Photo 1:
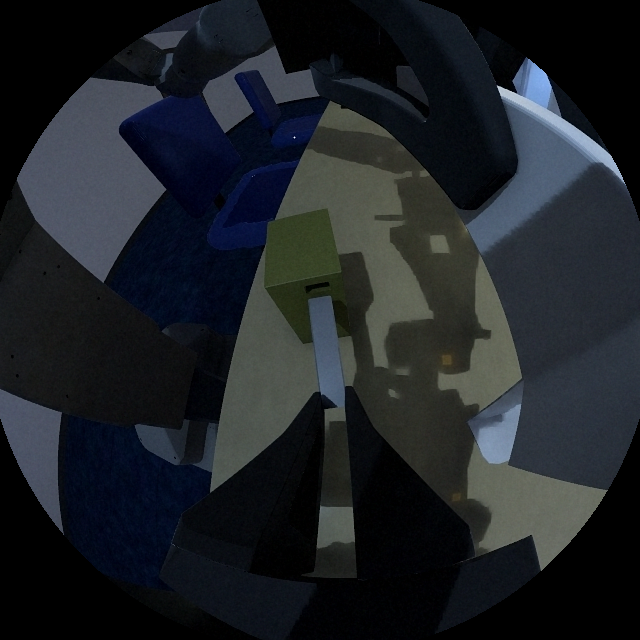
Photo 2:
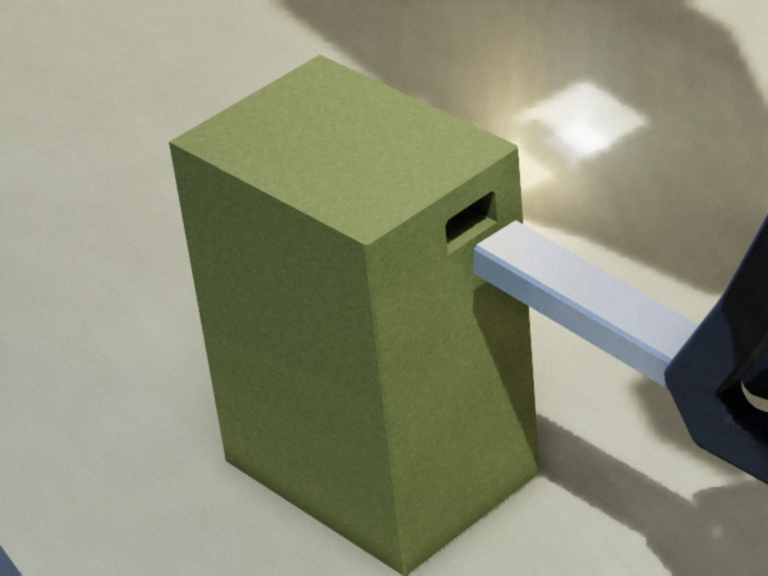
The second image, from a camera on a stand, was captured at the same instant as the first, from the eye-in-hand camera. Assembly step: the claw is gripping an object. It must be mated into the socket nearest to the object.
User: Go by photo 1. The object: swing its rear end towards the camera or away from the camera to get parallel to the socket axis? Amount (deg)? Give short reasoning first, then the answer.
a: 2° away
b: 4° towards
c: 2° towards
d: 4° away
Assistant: If it were straight, the object would be seen about 58° from end-on
It's seen about 62° from end-on
Its rear end leans 62 - 58 = 4° away from the camera, so its leading end points towards the camera
So: b

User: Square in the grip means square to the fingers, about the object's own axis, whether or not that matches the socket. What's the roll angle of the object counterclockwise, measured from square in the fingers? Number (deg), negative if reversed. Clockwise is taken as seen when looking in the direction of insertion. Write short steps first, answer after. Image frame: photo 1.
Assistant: Across its leading end, its midline runs from (308,301) to (331,298)
Square in the fingers, that would run from (308,302) to (331,298)
So it's rolled about 2° clockwise
So: -2

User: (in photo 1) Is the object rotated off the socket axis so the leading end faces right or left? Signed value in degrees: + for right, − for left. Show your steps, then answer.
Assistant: Leading end at (319,300)
50 mm back along its center line: (334,401)
If it were straight, that would be at (332,400)
The difference has a component of 1.6 px right
At about 2.33 px/mm, that's 1.6 / 2.33 = 0.7 mm
Its rear end leans asin(0.7 / 50) = 1° that way, so its leading end points left
So: -1

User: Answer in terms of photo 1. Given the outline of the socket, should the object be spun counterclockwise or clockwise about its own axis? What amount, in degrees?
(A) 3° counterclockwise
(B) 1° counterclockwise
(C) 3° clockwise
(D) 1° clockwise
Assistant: A

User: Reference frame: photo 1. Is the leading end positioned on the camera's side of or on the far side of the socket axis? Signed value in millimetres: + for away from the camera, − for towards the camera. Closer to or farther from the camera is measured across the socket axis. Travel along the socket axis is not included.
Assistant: 2.8

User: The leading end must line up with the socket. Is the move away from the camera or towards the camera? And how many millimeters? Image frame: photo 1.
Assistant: towards, 2.8 mm

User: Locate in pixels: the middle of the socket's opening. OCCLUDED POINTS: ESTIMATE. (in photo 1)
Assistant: (317,288)

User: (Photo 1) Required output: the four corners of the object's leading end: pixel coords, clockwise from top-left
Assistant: (307,299), (330,295), (331,300), (309,304)

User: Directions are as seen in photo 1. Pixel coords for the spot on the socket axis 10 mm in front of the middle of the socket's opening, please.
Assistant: (319,304)

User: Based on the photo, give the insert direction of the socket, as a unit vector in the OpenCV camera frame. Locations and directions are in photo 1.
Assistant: [-0.11, -0.88, 0.46]

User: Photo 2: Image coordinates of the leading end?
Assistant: (495,245)

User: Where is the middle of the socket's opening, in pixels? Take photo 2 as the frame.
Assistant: (471,222)

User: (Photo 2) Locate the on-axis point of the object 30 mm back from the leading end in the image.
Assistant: (624,320)

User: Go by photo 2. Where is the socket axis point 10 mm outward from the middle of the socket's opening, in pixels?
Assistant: (512,242)

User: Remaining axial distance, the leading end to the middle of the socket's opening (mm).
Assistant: 5.6 mm

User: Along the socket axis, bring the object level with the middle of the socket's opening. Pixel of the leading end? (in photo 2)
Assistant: (473,234)

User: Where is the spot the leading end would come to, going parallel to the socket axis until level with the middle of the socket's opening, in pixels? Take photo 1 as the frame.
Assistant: (318,291)
